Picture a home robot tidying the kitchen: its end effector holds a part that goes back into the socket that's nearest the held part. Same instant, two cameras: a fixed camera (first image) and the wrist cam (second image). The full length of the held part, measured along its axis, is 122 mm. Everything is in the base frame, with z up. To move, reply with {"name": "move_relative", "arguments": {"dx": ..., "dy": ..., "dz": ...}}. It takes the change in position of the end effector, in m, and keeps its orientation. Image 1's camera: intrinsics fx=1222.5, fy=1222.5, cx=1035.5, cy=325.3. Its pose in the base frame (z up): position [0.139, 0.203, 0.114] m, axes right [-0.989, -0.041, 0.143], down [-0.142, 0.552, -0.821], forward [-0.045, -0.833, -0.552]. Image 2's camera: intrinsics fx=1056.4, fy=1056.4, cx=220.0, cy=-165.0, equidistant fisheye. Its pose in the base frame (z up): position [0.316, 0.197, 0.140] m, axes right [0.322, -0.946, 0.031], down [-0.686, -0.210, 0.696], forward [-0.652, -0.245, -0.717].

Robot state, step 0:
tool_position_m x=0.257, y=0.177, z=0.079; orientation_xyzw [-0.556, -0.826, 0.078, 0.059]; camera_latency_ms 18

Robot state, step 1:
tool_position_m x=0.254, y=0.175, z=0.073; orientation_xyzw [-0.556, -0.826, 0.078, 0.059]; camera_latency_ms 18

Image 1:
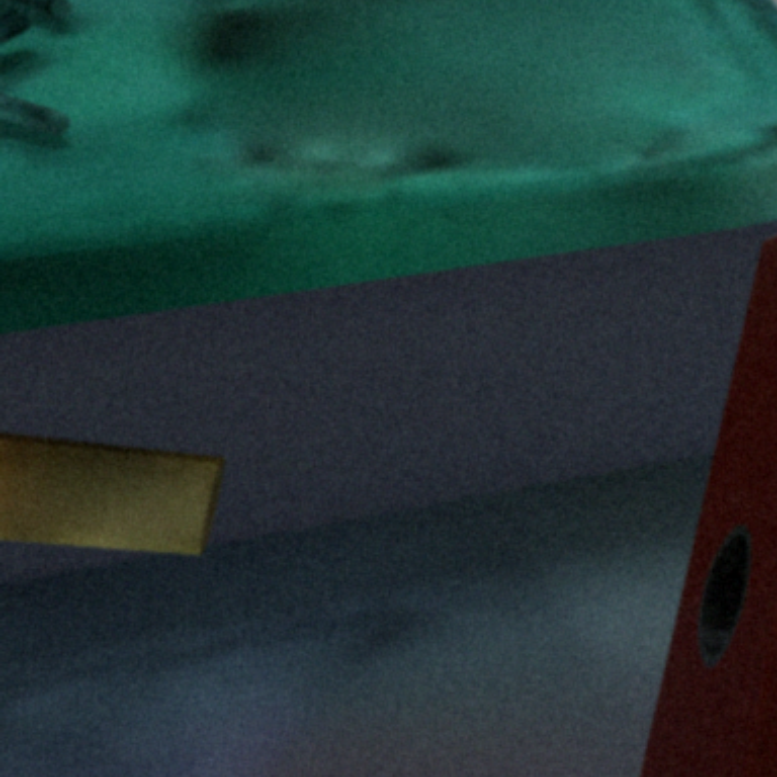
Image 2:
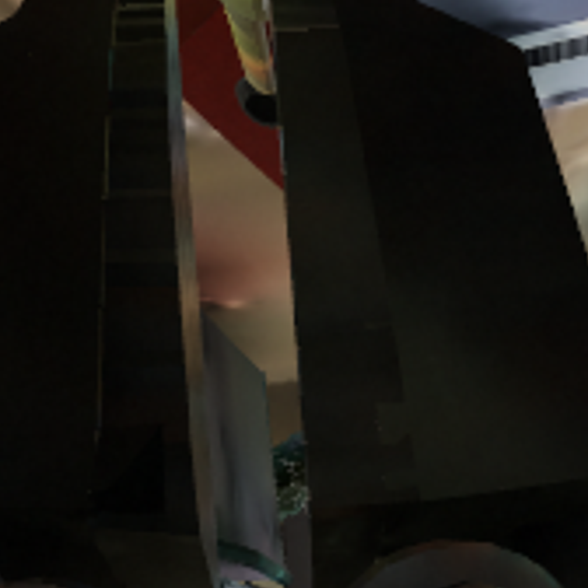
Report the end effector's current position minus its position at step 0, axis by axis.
x=-0.003, y=-0.002, z=-0.006
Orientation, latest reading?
[-0.556, -0.826, 0.078, 0.059]
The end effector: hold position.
{"name": "move_relative", "arguments": {"dx": 0.000, "dy": 0.000, "dz": 0.000}}
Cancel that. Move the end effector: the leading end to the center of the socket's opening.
{"name": "move_relative", "arguments": {"dx": -0.031, "dy": -0.013, "dz": -0.016}}
